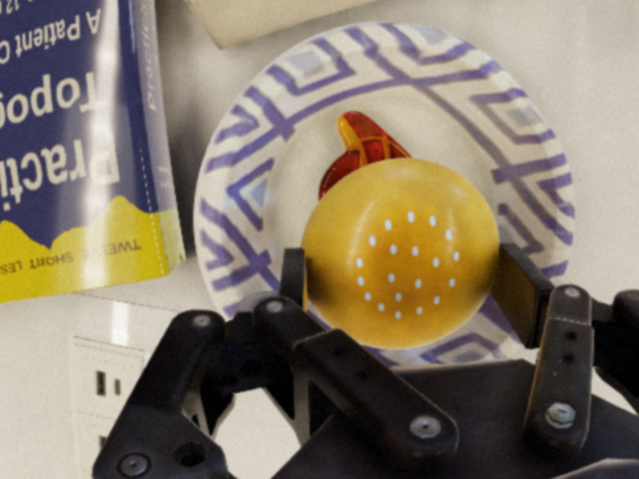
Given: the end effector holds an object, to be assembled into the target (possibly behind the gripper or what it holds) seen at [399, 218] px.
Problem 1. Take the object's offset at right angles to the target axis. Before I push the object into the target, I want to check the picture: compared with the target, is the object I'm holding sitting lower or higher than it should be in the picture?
lower
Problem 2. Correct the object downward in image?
No
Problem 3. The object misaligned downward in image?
Yes
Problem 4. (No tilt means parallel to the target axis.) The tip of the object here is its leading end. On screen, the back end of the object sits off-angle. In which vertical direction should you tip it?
Up
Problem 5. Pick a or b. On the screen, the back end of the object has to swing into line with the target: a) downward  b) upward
b
